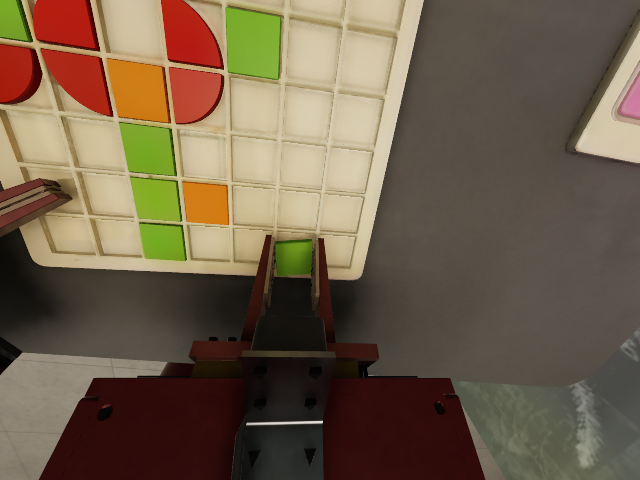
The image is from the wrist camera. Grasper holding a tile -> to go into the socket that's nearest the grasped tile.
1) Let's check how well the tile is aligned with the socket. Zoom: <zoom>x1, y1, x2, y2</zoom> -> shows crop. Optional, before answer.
<zoom>230, 200, 330, 300</zoom>
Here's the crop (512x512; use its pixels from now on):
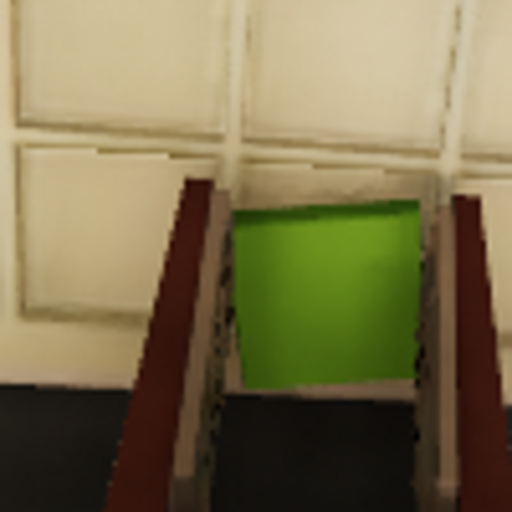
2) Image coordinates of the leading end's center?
(330, 289)
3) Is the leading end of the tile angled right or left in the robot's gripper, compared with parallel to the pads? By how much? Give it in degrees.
Can't tell exactly from this view: somewhere between 21° left and 15° right. A closer look or another angle would help.
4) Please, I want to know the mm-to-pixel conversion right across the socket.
7.3
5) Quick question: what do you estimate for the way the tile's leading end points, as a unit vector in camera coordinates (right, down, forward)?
[-0.07, -0.43, 0.90]
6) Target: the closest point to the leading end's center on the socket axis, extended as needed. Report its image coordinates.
(332, 257)
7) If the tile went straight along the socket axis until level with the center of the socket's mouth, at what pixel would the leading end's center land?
(330, 286)
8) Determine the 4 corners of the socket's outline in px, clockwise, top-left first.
(239, 157), (440, 174), (418, 345), (229, 331)
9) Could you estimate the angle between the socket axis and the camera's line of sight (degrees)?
27
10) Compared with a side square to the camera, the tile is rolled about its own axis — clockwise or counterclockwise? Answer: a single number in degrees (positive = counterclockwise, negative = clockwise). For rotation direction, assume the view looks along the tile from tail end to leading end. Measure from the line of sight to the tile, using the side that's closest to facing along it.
7
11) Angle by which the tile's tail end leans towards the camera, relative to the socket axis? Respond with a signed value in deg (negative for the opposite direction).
-1
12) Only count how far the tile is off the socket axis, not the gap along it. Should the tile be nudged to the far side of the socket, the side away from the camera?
No
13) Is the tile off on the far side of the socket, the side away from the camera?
Yes
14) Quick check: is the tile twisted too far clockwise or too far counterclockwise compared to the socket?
counterclockwise
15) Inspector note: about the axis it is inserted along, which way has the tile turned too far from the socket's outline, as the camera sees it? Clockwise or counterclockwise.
counterclockwise
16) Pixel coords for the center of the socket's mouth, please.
(332, 255)
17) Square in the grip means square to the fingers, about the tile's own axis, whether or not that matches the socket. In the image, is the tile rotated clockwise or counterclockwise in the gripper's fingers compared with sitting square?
counterclockwise
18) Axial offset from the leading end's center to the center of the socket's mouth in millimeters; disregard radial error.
1 mm
